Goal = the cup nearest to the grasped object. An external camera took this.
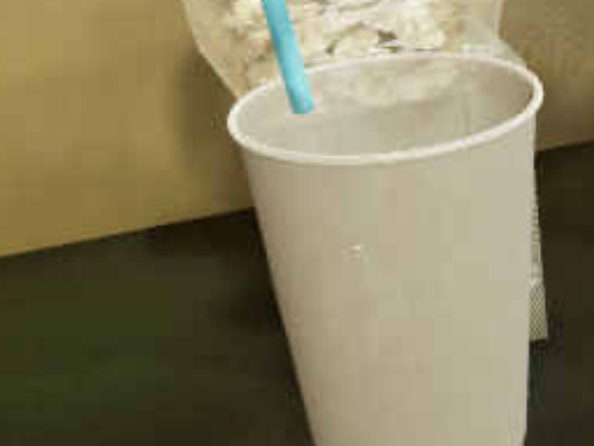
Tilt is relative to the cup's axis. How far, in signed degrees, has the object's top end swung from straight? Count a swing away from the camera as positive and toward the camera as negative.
+16°
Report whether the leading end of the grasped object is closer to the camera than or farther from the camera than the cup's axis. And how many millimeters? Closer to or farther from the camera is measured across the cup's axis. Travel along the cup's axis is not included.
Hard to tell from this view: somewhere between 14 mm closer and 4 mm closer. I'd look again from closer, or from another side.
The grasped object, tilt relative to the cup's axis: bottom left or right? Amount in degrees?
right, 9°
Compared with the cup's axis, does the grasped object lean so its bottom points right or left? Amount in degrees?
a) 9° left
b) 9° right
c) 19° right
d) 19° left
b
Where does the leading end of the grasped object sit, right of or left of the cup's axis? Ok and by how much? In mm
left, 25 mm
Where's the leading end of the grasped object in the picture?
(304, 113)
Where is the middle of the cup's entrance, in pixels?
(384, 99)
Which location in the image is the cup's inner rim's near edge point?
(394, 152)
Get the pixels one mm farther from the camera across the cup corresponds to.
1.0
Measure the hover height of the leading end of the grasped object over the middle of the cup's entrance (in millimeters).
3 mm
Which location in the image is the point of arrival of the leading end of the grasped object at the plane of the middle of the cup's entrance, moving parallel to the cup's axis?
(306, 122)
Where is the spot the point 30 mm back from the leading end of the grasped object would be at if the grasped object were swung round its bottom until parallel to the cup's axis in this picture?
(293, 18)
